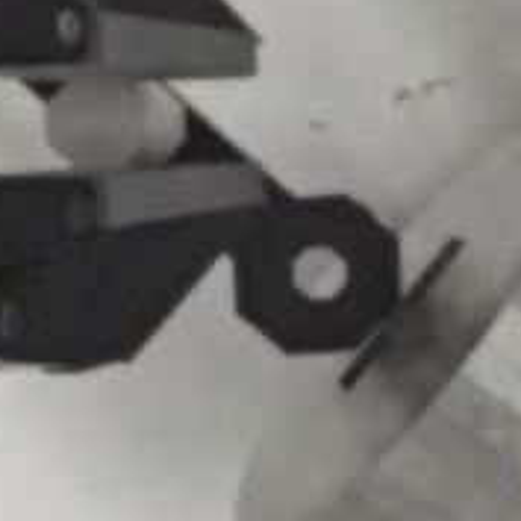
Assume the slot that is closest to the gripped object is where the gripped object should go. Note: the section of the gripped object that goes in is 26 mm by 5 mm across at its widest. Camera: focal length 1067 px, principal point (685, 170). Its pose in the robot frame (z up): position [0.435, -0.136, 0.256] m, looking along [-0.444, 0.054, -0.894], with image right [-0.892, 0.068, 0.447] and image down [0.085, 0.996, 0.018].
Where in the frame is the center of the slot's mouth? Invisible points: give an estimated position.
(402, 311)
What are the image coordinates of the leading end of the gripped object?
(379, 324)
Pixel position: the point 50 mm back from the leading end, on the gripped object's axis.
(139, 119)
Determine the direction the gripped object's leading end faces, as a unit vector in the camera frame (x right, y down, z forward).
[0.71, 0.68, 0.18]
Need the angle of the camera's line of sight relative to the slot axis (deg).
76°
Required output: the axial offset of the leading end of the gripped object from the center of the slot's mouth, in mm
1.9 mm
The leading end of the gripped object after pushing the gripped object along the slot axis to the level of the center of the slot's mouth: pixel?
(388, 330)
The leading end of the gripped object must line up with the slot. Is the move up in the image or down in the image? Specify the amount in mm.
Up, 3.9 mm
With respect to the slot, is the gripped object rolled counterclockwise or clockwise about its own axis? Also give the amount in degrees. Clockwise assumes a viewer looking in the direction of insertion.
Clockwise, 11°
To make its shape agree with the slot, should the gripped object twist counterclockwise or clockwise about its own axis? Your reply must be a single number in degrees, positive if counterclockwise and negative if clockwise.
11
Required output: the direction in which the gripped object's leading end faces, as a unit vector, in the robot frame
[-0.66, 0.73, 0.17]
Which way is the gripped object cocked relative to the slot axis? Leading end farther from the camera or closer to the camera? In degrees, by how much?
Closer, 10°
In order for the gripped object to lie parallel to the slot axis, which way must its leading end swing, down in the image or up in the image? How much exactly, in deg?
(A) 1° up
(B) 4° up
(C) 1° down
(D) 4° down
B
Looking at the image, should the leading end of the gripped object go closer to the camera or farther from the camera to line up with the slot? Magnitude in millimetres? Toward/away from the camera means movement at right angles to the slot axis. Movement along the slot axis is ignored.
Farther, 1.1 mm
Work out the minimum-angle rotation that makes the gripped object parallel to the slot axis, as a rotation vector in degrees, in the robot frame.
[-7, -7, 4]
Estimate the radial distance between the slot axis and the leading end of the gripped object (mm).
4.0 mm
